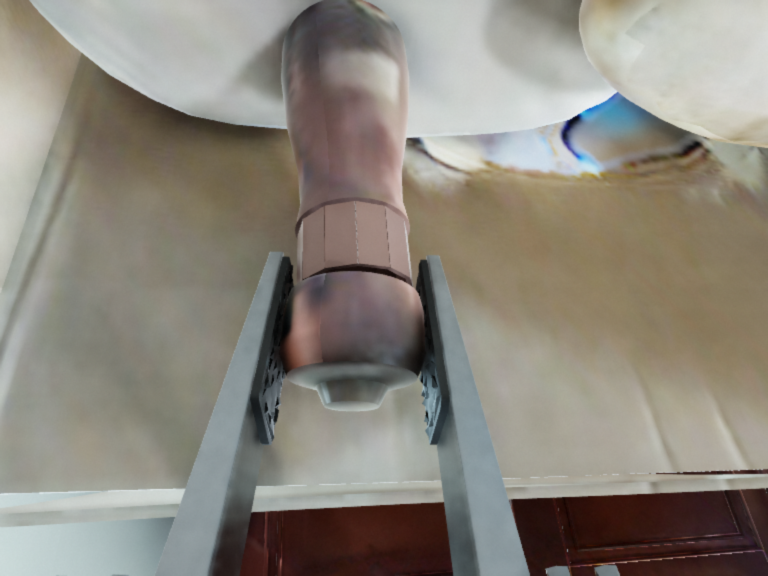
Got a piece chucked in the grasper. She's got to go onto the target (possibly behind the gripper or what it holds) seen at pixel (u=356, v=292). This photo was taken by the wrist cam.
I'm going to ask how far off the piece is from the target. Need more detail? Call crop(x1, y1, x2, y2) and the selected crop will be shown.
crop(230, 190, 470, 430)
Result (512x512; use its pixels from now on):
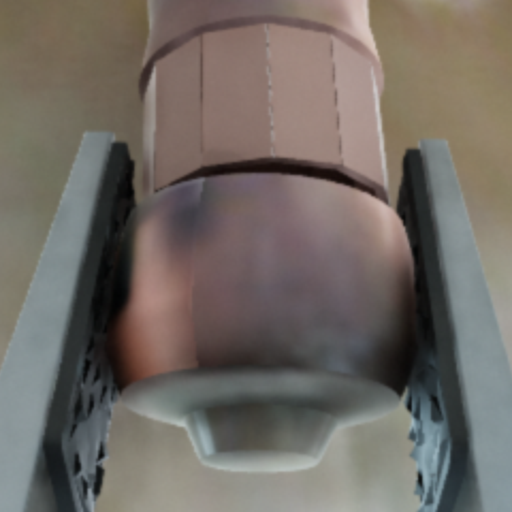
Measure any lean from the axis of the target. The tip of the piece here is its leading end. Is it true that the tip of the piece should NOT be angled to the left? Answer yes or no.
no
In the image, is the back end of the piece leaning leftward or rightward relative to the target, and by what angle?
Leftward, 4°
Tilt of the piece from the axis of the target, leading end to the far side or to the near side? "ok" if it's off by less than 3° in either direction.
ok
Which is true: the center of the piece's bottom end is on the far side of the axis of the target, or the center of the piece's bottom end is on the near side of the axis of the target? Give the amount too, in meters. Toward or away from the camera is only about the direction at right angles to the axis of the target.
0.0004 m to the far side
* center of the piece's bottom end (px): (266, 237)
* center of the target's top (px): (269, 217)
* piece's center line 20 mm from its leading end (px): (262, 379)
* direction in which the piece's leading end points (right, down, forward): [0.00, -0.90, 0.43]
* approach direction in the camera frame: [-0.07, -0.90, 0.43]
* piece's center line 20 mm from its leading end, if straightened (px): (273, 378)
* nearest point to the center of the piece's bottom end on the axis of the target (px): (270, 236)
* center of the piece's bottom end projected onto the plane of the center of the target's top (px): (265, 219)
